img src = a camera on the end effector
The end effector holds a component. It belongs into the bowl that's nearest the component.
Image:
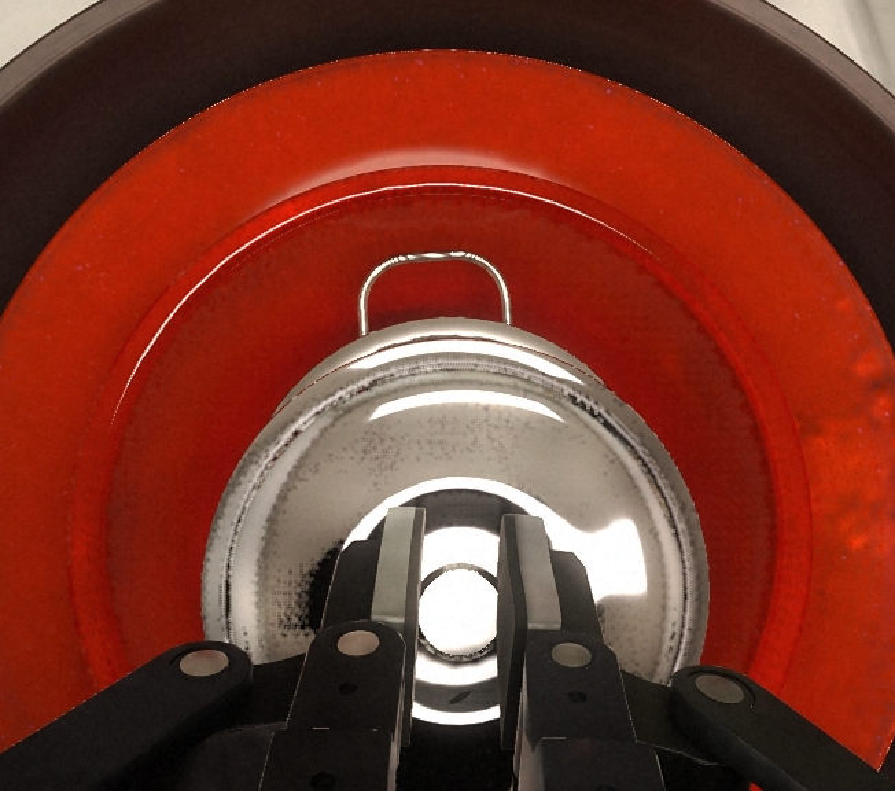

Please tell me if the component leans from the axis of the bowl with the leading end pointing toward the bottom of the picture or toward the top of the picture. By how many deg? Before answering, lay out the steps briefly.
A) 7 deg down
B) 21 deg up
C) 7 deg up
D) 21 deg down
Leading end at [458, 591]
10 mm back along its center line: [459, 602]
If it were straight, that would be at [459, 596]
The difference has a component of 6.5 px toward the bottom of the picture
At about 5.64 px/mm, that's 6.5 / 5.64 = 1.2 mm
Its rear end leans asin(1.2 / 10) = 7° that way, so its leading end points toward the top of the picture
Answer: C
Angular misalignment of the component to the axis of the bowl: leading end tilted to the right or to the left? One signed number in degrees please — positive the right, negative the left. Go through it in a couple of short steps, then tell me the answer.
Leading end at [458, 591]
10 mm back along its center line: [459, 602]
If it were straight, that would be at [459, 596]
The difference has a component of 0.3 px to the left
At about 5.53 px/mm, that's 0.3 / 5.53 = 0.1 mm
Its rear end leans asin(0.1 / 10) = 1° that way, so its leading end points to the right
Answer: 1
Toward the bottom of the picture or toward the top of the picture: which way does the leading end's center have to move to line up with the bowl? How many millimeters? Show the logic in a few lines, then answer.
Leading end at [458, 591], bowl at [448, 524]
Gap along the axis ≈ 23.1 mm
Pushed straight in, it lands at [455, 582]
Its miss has a component of 57.9 px toward the bottom of the picture
Scale that way ≈ 4.66 px/mm
Offset = 57.9 / 4.66 = 12.4 mm
Answer: Up, 12.4 mm
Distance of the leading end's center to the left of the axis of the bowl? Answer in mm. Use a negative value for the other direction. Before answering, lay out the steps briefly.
Leading end at [458, 591], bowl at [448, 524]
Gap along the axis ≈ 23.1 mm
Pushed straight in, it lands at [455, 582]
Its miss has a component of 7.0 px to the right
Scale that way ≈ 4.6 px/mm
Offset = 7.0 / 4.6 = 1.5 mm
Answer: -1.5
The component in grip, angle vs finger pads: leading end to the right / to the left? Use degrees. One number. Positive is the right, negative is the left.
0
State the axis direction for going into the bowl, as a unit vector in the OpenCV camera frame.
[-0.05, 0.12, 0.99]
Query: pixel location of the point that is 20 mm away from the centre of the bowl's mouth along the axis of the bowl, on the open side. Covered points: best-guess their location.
[450, 525]
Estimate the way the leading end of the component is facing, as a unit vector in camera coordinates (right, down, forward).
[-0.05, 0.01, 1.00]
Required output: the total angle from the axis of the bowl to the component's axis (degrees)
7 deg
